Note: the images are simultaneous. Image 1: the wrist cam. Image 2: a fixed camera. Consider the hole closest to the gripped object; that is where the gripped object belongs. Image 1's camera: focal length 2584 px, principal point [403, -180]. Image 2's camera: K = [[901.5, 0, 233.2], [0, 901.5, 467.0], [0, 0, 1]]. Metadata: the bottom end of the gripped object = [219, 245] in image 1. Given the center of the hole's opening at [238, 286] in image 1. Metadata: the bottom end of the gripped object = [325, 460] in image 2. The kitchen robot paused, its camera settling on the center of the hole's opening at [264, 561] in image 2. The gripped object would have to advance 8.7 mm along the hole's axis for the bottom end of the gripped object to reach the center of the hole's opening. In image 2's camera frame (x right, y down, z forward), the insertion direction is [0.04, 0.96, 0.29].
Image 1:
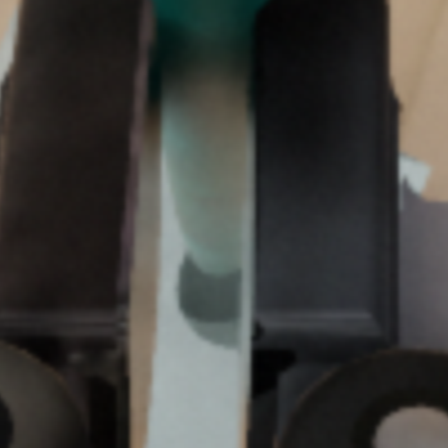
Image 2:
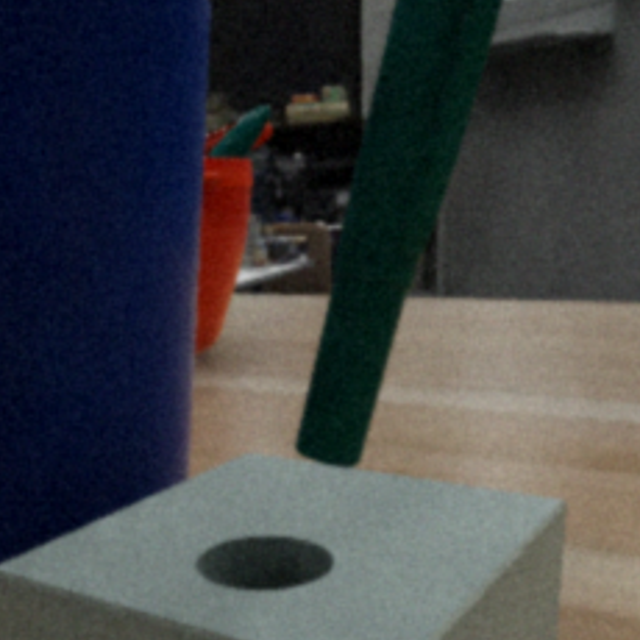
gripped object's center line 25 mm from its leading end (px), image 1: [218, 212]
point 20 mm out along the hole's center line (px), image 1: [266, 318]
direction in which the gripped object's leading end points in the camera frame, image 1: [-0.06, 0.28, 0.96]
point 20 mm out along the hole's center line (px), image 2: [257, 340]
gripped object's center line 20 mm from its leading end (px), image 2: [384, 235]
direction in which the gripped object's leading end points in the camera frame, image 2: [-0.23, 0.95, 0.21]
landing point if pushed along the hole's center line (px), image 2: [326, 550]
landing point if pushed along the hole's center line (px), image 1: [209, 234]
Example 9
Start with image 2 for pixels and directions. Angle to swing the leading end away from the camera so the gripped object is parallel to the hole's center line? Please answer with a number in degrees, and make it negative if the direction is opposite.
6
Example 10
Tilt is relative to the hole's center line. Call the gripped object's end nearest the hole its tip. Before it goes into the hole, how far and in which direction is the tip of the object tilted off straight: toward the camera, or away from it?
6° toward the camera
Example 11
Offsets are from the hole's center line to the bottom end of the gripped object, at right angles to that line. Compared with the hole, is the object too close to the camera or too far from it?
Too far
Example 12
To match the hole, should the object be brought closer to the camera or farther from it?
Closer
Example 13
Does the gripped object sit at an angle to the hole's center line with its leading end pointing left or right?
left
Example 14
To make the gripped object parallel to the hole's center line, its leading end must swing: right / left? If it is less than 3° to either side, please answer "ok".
right
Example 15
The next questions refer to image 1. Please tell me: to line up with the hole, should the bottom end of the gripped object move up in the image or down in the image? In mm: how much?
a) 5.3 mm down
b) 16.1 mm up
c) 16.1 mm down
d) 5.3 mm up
a
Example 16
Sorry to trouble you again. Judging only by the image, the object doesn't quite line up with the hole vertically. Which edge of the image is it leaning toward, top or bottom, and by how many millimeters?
Top, 5.3 mm
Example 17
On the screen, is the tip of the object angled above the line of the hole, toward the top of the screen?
No
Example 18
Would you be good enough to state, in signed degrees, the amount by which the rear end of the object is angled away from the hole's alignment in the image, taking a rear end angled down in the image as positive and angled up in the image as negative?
-14°
